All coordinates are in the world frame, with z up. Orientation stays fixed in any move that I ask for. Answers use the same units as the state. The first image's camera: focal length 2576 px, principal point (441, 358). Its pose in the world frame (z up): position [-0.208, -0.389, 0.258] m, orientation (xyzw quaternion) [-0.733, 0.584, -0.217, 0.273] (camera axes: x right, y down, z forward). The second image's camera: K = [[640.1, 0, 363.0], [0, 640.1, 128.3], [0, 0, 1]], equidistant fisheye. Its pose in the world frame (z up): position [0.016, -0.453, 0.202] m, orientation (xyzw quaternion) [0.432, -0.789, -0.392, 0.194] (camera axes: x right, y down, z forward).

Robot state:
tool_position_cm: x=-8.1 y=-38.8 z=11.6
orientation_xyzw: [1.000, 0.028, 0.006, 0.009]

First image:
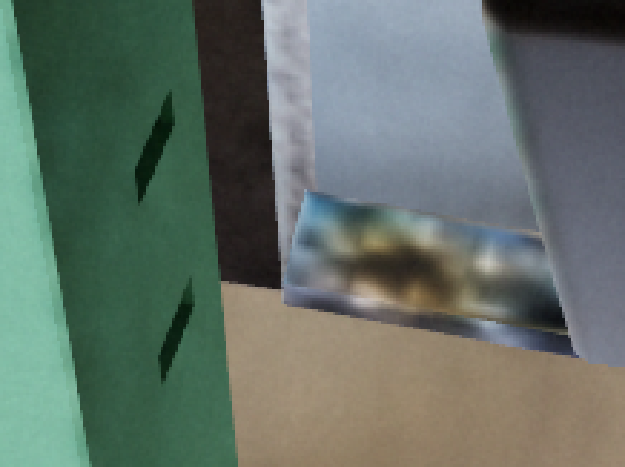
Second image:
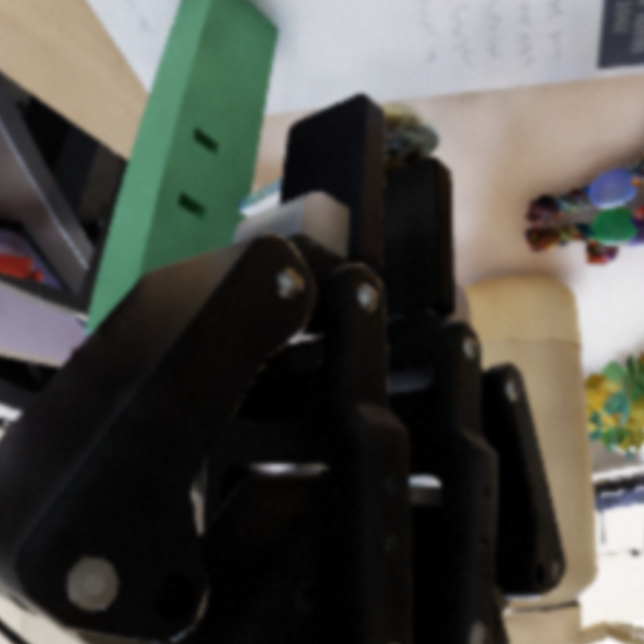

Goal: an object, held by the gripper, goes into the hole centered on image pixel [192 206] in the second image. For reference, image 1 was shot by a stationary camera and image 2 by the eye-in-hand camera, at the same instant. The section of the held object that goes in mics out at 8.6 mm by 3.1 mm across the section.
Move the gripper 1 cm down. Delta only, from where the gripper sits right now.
x=0.0 y=0.0 z=-1.0

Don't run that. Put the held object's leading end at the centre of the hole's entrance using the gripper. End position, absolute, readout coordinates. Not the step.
x=-7.3 y=-37.5 z=11.5
